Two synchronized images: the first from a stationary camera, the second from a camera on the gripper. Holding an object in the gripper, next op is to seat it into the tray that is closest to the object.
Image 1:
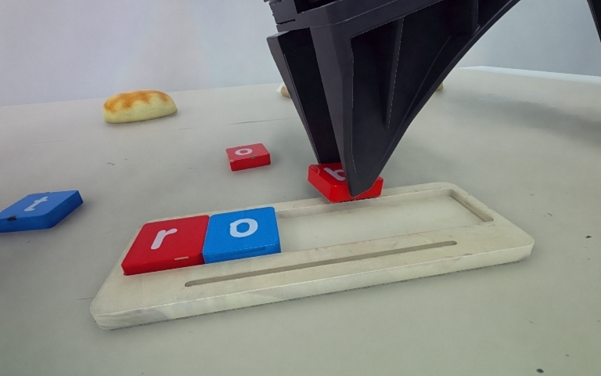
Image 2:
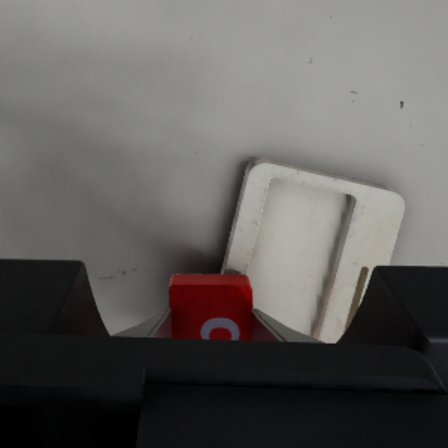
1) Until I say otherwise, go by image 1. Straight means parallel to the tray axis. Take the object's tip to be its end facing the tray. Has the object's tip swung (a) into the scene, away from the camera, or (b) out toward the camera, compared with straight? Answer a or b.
b

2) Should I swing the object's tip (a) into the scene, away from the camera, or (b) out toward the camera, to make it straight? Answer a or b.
a

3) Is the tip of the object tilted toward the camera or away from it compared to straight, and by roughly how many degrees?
Toward the camera, 4°

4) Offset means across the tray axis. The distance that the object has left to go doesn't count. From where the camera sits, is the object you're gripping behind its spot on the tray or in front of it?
Behind

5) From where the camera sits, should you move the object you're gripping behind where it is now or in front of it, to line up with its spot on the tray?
In front

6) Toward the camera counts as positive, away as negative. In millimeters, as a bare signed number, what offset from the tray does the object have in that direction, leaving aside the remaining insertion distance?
-23.6

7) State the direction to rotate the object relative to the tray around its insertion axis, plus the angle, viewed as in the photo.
clockwise, 14°

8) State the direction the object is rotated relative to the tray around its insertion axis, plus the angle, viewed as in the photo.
counterclockwise, 14°

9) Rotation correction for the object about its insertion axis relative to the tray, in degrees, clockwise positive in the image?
+14

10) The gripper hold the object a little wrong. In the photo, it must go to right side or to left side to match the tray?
Right side

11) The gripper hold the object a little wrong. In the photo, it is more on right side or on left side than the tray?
Left side

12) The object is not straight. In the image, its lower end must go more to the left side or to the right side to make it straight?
right
